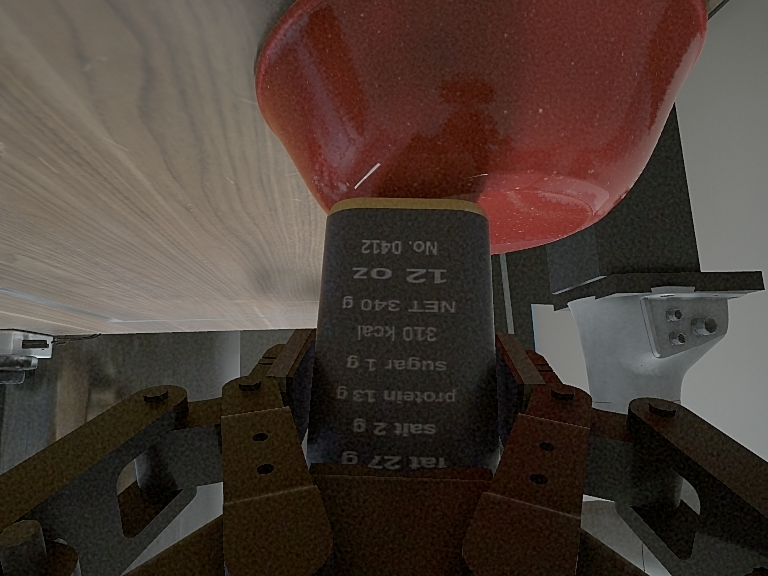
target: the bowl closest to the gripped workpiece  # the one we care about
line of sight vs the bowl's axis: 74°
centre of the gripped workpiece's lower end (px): [405, 247]
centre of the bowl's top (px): [474, 231]
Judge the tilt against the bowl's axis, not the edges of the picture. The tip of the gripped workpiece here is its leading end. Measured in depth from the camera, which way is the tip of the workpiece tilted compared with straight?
Away from the camera
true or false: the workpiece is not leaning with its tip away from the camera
false
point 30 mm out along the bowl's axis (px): [480, 308]
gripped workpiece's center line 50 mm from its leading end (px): [402, 389]
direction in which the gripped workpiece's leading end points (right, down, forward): [0.03, -0.97, 0.22]
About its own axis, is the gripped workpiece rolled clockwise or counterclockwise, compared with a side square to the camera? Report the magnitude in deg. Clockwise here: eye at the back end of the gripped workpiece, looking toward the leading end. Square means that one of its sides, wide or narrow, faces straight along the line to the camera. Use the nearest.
clockwise, 1°
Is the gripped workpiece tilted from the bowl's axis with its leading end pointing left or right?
right
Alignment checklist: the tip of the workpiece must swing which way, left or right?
left
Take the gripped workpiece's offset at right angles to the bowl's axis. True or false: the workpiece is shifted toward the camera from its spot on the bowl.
True
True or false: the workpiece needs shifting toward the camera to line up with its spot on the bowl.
False
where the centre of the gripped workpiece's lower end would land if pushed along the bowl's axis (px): [404, 226]
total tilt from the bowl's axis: 5°
